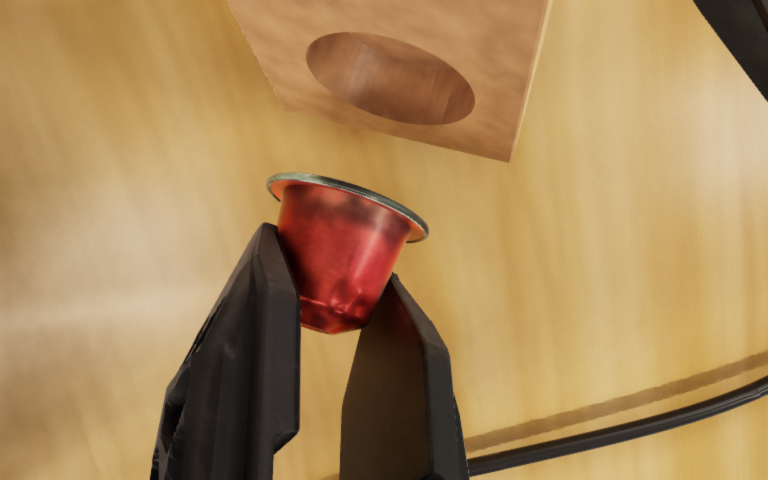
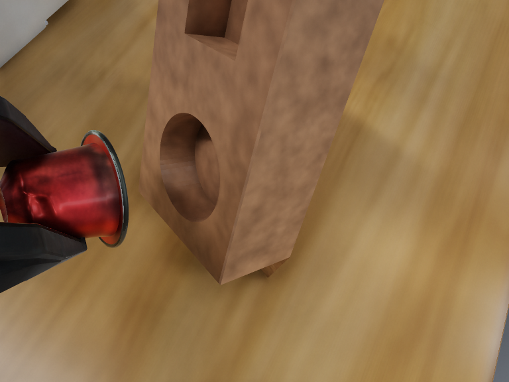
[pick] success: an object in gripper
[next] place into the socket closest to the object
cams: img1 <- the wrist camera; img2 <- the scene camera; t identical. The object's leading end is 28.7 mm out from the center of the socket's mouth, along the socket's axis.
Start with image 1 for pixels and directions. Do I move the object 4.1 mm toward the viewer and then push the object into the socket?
Yes. It's already straight, so go ahead.
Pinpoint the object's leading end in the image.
x=348, y=206
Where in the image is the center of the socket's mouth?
x=389, y=83
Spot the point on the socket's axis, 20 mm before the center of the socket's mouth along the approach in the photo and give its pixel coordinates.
x=363, y=165
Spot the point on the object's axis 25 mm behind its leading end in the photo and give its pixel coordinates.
x=313, y=315
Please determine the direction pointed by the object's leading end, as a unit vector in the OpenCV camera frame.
[0.29, -0.93, 0.22]
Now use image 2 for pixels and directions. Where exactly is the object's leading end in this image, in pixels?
x=104, y=189
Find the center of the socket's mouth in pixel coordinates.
x=186, y=168
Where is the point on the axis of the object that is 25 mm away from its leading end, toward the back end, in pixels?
x=13, y=204
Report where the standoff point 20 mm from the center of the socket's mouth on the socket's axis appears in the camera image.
x=133, y=176
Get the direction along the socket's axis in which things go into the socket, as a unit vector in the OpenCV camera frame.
[0.75, -0.17, 0.64]
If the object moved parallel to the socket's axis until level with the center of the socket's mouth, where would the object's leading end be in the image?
x=183, y=176
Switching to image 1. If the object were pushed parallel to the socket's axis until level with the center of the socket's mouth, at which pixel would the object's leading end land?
x=385, y=90
